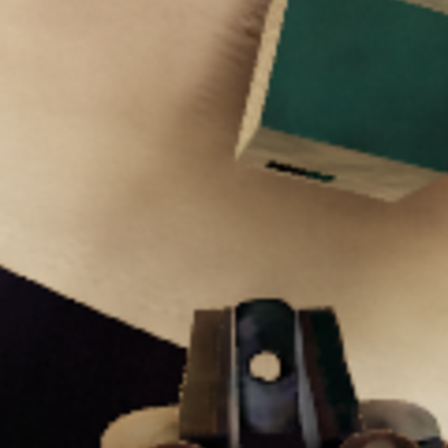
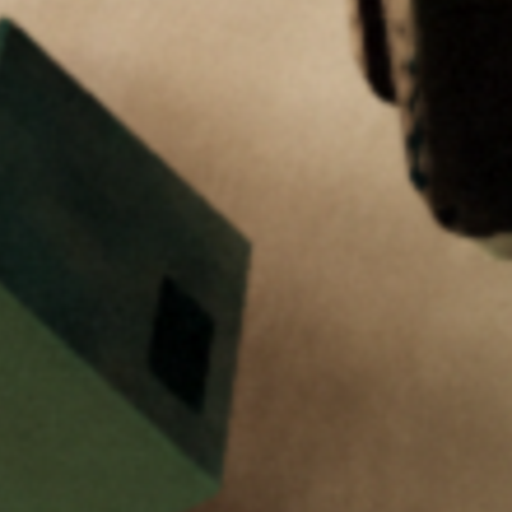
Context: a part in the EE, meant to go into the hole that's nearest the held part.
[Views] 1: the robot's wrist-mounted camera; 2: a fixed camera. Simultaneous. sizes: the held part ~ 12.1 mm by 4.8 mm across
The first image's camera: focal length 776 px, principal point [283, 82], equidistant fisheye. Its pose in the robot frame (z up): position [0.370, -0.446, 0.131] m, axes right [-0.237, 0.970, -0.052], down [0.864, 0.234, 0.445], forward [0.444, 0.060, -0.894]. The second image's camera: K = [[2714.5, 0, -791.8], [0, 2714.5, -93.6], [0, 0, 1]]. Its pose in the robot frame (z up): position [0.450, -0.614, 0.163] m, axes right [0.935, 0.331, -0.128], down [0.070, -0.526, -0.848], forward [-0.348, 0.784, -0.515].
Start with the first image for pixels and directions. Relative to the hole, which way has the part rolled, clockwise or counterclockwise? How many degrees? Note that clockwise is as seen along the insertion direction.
2.8 deg counterclockwise

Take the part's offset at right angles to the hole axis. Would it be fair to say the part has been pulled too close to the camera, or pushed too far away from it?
pushed

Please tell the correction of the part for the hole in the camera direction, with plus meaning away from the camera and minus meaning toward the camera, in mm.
-2.2 mm

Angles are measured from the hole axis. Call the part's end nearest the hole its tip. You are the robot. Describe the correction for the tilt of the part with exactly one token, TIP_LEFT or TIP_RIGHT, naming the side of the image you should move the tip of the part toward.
TIP_RIGHT

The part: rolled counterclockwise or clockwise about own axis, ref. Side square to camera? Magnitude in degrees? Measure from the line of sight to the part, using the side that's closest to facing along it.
Can't tell exactly from this view: somewhere between 20.0 deg clockwise and 8.0 deg counterclockwise. A closer look or another angle would help.

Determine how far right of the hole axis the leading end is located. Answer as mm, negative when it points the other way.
-2.3

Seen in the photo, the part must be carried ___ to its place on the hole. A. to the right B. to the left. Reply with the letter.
A
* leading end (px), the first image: [261, 299]
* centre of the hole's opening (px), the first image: [300, 172]
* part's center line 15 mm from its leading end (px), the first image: [265, 377]
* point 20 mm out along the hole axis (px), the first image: [279, 273]
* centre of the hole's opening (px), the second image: [181, 343]
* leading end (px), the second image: [460, 228]
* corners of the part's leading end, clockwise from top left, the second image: [422, 178], [467, 217], [499, 280], [452, 239]
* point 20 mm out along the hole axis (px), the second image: [379, 225]
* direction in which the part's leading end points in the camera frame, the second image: [-0.61, 0.68, 0.39]
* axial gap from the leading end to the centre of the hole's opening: 25.3 mm
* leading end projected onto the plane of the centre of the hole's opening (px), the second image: [201, 377]
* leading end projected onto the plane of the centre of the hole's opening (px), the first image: [288, 172]
